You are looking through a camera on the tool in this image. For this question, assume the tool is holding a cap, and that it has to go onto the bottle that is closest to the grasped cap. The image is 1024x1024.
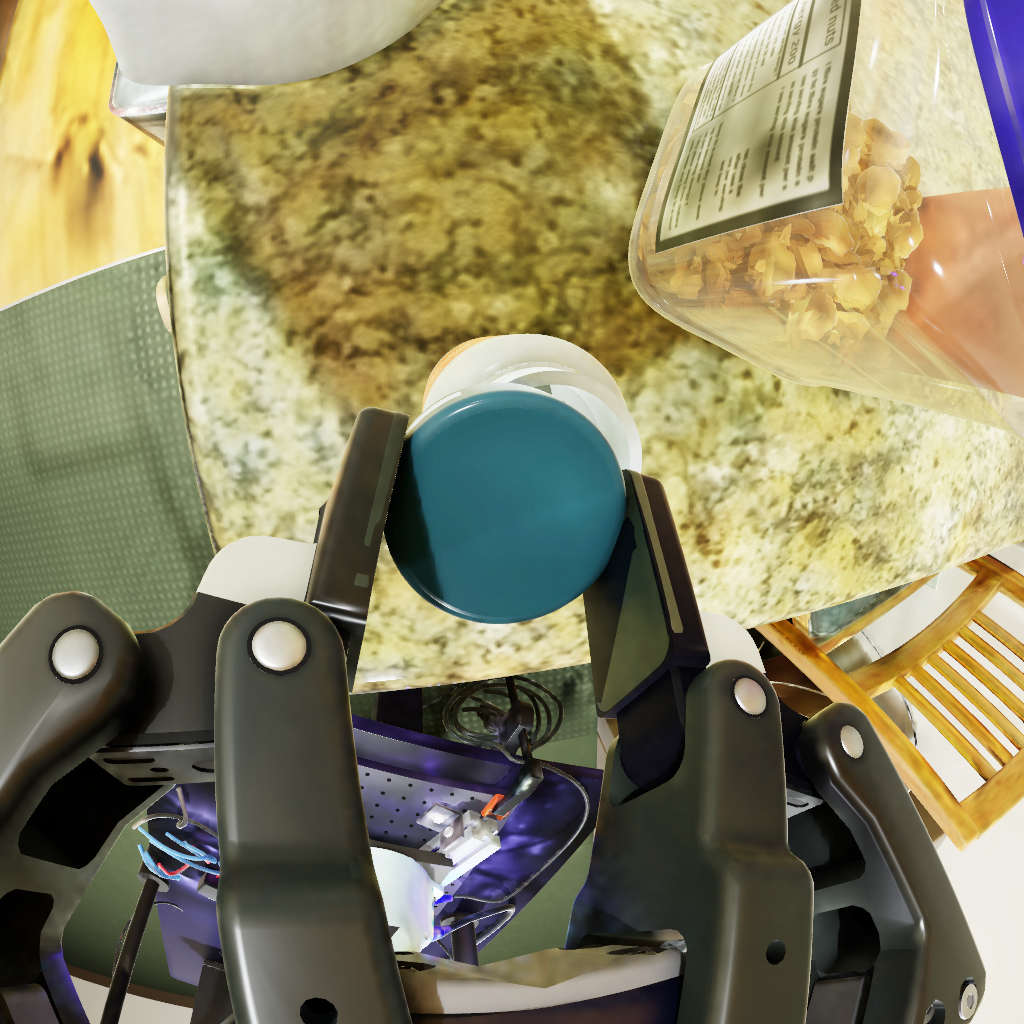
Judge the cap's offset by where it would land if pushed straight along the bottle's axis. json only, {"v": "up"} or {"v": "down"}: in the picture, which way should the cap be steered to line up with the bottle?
{"v": "up"}
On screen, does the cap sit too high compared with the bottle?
No
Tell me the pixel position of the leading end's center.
(497, 492)
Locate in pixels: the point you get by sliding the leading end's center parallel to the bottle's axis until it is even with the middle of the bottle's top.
(494, 484)
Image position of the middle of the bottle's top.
(552, 467)
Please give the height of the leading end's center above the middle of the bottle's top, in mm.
5.1
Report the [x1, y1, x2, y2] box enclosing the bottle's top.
[456, 370, 642, 555]
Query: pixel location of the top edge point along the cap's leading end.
(497, 381)
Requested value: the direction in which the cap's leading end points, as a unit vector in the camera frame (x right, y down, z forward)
[-0.16, -0.33, 0.93]
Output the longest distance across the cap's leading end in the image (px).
217
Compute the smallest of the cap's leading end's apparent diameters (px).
205
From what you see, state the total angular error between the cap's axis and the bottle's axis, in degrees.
0.8
